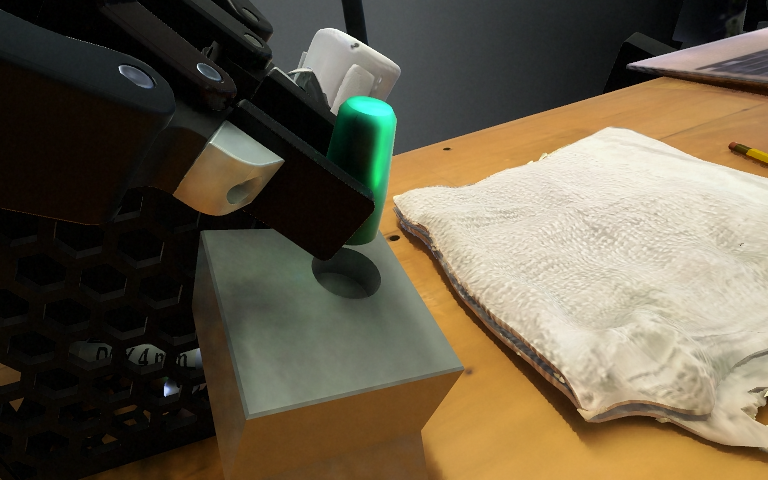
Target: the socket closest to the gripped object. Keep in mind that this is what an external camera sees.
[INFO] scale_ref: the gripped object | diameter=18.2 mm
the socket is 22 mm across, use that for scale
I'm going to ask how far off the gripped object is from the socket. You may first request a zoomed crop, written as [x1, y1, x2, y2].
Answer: [230, 60, 500, 330]
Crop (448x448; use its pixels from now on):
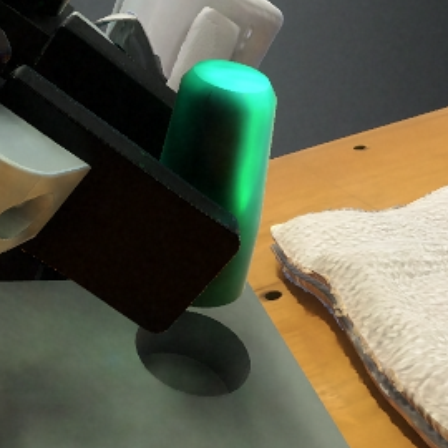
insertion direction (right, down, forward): [-0.32, 0.75, 0.58]
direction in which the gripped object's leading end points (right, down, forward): [-0.22, 0.78, 0.58]
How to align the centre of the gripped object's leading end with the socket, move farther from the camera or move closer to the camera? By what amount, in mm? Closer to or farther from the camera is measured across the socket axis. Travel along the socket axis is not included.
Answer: 1.7 mm farther
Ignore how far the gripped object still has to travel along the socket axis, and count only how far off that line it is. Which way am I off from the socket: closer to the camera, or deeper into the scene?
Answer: Closer to the camera.
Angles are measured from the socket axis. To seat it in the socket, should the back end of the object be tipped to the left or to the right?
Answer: right
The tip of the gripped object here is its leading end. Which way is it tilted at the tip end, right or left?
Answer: right
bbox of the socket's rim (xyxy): [135, 310, 250, 396]
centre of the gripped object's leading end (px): (193, 273)
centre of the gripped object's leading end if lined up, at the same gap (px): (221, 278)
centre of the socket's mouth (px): (193, 351)
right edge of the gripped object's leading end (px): (245, 288)
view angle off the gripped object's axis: 55°
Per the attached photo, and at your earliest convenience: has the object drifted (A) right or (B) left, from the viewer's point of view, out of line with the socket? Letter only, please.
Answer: B
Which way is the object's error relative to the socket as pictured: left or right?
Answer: Left
